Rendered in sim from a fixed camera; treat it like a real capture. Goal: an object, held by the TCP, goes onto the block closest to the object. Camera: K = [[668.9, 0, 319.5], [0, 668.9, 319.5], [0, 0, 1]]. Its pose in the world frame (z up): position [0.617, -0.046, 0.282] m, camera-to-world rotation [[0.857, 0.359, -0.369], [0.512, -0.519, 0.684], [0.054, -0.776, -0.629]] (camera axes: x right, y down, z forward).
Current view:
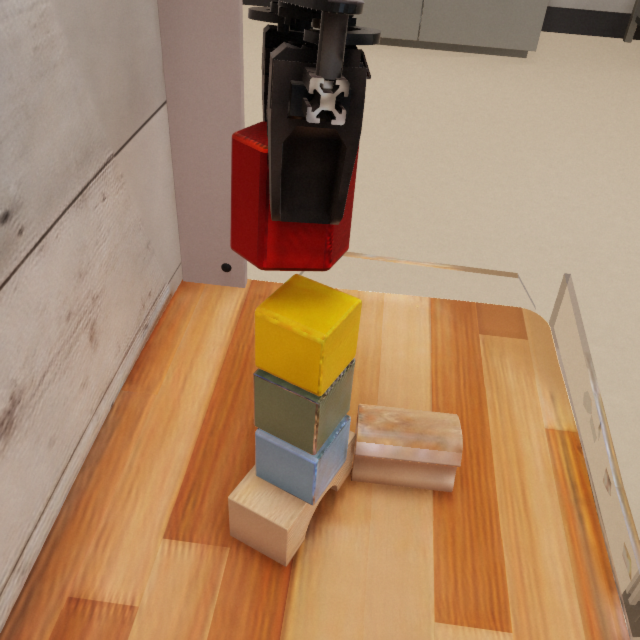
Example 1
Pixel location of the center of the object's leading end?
x=289, y=250

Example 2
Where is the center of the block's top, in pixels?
x=309, y=302

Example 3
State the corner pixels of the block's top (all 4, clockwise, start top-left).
x=253, y=307, x=295, y=270, x=363, y=297, x=324, y=338

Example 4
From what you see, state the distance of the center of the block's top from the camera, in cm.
24.2 cm

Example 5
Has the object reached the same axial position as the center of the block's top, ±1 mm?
No

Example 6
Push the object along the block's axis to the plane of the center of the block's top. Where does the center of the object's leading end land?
x=288, y=288

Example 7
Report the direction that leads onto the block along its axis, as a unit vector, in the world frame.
[0.00, 0.00, -1.00]

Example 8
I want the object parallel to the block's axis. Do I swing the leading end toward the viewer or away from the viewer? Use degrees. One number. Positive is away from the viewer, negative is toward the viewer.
11

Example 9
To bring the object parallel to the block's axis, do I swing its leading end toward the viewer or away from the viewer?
Away

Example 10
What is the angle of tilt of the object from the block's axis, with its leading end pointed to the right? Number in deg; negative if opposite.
-1

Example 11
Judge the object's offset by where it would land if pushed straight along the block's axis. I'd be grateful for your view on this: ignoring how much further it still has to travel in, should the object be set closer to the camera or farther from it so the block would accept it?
closer

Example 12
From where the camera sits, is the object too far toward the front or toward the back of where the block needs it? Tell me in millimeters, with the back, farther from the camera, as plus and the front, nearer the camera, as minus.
+8.2 mm

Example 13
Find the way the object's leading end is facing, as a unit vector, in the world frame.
[0.08, -0.17, -0.98]

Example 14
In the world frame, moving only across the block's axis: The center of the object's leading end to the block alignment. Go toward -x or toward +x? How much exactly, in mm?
+x, 10.9 mm

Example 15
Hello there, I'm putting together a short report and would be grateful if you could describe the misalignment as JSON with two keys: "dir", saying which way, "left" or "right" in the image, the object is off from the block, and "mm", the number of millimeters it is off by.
{"dir": "left", "mm": 7.7}

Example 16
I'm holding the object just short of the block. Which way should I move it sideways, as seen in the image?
Right.

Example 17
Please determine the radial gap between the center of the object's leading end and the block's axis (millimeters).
11.3 mm
